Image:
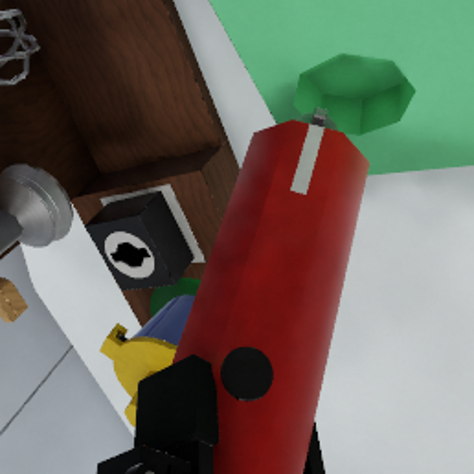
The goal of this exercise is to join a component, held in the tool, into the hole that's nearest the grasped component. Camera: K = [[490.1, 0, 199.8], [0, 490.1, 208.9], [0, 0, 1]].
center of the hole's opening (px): (351, 98)
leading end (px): (317, 121)
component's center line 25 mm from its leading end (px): (298, 187)
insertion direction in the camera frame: [0.21, -0.86, 0.47]
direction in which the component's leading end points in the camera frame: [0.32, -0.84, 0.43]
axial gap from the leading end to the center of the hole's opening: 13.3 mm
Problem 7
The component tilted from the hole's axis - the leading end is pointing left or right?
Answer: right
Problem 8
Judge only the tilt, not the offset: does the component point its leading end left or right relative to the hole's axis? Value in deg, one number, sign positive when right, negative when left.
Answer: +6.8
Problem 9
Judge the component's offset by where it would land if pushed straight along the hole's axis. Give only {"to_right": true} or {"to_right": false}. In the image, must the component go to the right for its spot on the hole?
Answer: {"to_right": true}
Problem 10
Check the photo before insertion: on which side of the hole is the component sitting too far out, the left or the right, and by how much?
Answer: The left, 9.7 mm
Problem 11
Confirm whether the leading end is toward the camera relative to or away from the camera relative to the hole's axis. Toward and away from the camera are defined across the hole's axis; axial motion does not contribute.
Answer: toward
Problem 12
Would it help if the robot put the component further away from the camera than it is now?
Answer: Yes
